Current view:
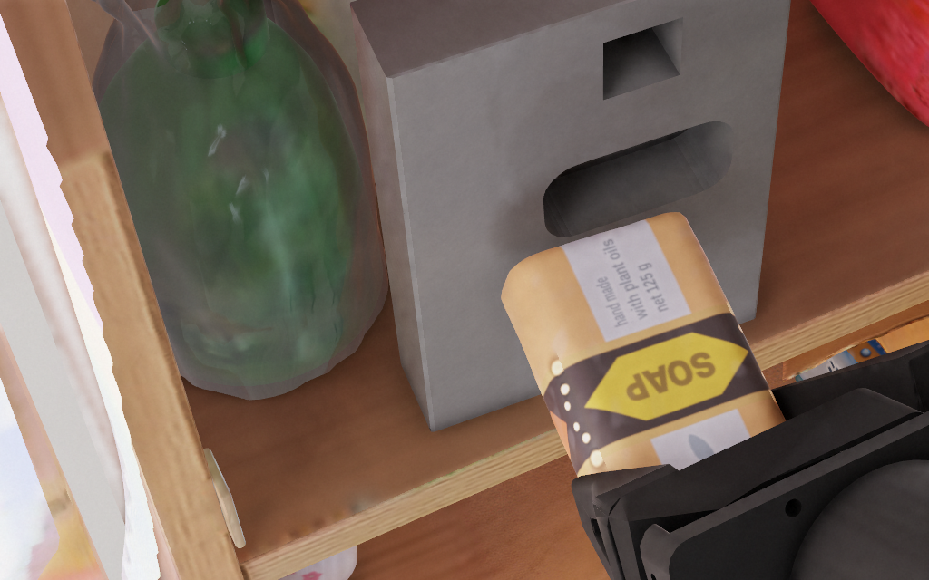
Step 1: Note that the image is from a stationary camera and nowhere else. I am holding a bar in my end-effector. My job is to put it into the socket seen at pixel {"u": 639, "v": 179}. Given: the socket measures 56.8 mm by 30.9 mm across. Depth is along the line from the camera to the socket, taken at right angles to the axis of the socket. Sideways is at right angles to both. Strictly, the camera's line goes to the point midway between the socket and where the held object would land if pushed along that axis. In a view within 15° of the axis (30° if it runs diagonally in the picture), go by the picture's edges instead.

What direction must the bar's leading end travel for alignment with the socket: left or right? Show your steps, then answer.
Leading end at [589, 247], socket at [639, 179]
Gap along the axis ≈ 14.1 mm
Pushed straight in, it lands at [569, 209]
Its miss has a component of 76.1 px left
Scale that way ≈ 3.65 px/mm
Offset = 76.1 / 3.65 = 20.8 mm
Final answer: right
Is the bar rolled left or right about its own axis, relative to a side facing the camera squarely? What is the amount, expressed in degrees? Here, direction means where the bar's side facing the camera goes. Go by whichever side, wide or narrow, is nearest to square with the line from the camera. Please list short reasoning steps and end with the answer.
Across its leading end, its midline runs from [504, 274] to [671, 221]
Square to the camera, that would run from [505, 286] to [673, 209]
So it's rolled about 20° right
Final answer: right, 20 degrees
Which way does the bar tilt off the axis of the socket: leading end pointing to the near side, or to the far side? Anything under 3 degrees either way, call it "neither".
near side
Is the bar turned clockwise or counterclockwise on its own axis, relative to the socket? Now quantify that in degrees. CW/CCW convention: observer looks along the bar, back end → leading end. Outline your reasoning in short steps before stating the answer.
Across its leading end, its midline runs from [504, 274] to [671, 221]
Matched to the socket, that would run from [503, 278] to [673, 217]
So it's rolled about 6° clockwise
Final answer: clockwise, 6 degrees
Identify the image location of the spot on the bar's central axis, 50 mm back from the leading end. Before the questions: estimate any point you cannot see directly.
[664, 411]
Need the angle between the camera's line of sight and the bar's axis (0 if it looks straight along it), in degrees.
71 degrees
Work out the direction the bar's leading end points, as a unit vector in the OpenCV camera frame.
[-0.38, -0.87, 0.32]
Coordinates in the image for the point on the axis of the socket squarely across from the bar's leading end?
[660, 216]
